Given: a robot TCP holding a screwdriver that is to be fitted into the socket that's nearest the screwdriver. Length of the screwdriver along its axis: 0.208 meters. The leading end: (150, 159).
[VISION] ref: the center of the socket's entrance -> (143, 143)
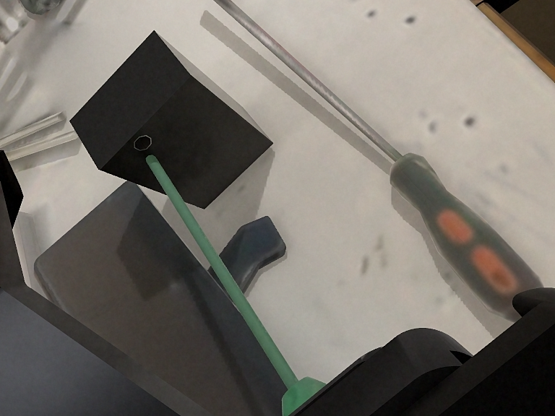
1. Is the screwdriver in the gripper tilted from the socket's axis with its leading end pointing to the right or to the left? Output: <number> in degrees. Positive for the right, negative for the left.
+1
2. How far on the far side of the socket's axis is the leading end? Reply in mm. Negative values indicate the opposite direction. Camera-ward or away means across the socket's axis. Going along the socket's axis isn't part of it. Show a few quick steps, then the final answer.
Leading end at (150, 159), socket at (143, 143)
Gap along the axis ≈ 2.1 mm
Pushed straight in, it lands at (148, 155)
Its miss has a component of 14.0 px further from the camera
Scale that way ≈ 1.43 px/mm
Offset = 14.0 / 1.43 = 9.8 mm
Final answer: +9.8
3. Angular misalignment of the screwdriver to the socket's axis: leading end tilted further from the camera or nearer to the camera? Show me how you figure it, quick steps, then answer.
Leading end at (150, 159)
50 mm back along its center line: (195, 230)
If it were straight, that would be at (205, 239)
The difference has a component of 10.2 px nearer to the camera
At about 1.11 px/mm, that's 10.2 / 1.11 = 9.2 mm
Its rear end leans asin(9.2 / 50) = 11° that way, so its leading end points further from the camera
Final answer: Further
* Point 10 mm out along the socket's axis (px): (153, 158)
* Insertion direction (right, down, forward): [-0.57, -0.72, 0.41]
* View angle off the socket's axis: 50°
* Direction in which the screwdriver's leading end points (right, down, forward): [-0.52, -0.64, 0.57]
